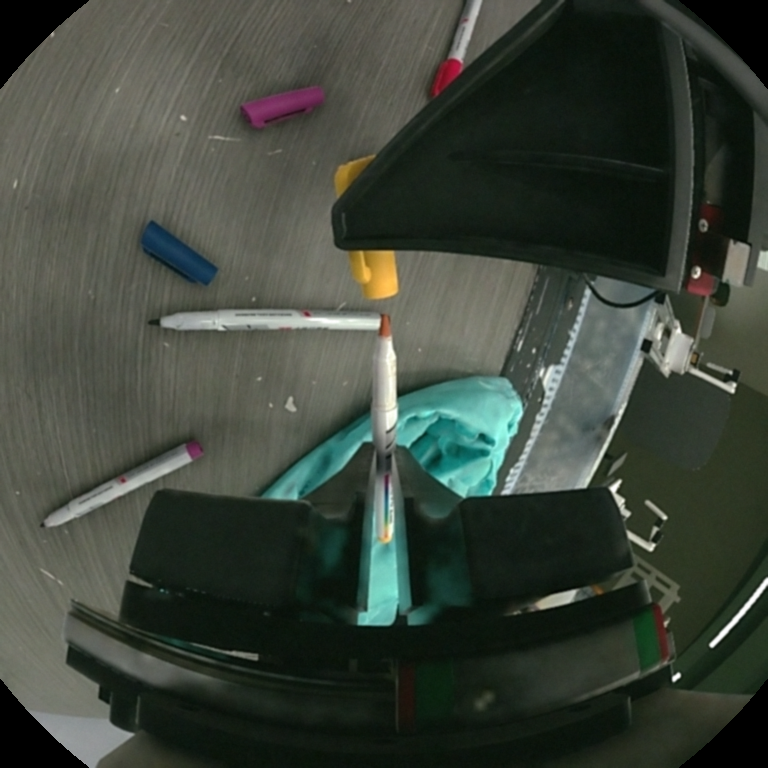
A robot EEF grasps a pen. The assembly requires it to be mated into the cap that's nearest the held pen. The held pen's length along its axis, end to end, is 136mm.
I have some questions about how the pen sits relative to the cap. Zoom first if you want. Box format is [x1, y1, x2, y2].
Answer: [300, 260, 460, 420]
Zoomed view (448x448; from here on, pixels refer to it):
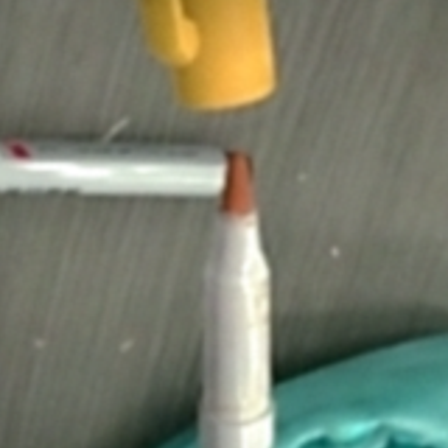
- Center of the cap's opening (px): (225, 93)
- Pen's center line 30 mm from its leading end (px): (236, 364)
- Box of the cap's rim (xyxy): [184, 80, 267, 106]
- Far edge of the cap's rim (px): (224, 81)
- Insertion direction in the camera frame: [-0.14, -0.83, -0.53]
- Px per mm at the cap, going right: 9.3
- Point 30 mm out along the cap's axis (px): (260, 328)
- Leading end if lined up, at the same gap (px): (236, 164)
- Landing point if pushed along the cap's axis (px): (226, 82)
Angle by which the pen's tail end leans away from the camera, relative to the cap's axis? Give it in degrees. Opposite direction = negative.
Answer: 2
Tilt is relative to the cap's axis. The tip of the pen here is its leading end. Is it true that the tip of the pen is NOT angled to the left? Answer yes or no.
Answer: yes
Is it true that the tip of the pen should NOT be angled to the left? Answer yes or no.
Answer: no
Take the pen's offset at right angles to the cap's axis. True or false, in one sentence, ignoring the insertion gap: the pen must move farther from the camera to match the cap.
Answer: False, it must not move farther from the camera.
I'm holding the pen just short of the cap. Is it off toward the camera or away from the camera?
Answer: It's off away from the camera.
